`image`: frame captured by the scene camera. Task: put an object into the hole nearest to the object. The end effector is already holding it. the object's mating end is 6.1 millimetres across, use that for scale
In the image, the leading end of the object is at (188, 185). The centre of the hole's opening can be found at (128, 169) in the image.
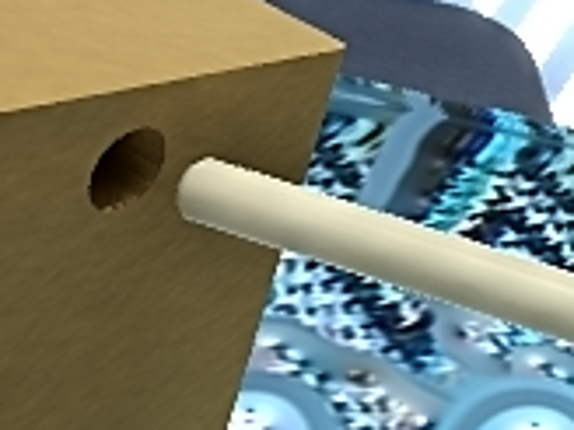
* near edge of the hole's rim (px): (101, 155)
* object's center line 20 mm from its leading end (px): (399, 252)
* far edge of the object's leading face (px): (198, 192)
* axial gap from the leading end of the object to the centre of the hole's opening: 3 mm
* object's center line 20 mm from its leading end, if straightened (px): (367, 284)
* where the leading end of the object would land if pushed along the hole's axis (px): (162, 170)
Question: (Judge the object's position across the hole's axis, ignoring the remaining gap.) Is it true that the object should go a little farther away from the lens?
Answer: No
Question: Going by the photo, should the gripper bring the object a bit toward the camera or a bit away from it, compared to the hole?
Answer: A bit toward the camera, 4 mm.
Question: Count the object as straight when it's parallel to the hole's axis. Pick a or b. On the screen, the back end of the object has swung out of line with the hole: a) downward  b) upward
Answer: b
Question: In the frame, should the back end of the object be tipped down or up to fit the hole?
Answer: down
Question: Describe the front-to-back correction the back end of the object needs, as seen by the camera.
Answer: Leaning toward the camera
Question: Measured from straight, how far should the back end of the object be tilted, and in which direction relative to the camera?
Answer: 10.5°, toward the camera
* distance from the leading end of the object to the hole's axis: 4 mm
